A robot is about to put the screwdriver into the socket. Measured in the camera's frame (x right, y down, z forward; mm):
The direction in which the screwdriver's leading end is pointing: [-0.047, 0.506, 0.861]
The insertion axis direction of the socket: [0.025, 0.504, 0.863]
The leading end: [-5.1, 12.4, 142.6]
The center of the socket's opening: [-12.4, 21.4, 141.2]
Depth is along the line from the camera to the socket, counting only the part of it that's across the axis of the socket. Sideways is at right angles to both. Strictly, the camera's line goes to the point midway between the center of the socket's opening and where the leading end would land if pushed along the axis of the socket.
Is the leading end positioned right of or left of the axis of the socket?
Right
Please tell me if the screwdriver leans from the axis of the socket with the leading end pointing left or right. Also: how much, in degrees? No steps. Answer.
Left, 4°
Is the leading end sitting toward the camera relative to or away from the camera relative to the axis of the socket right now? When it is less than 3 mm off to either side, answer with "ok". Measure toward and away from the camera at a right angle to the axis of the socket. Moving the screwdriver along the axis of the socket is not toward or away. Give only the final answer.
Away
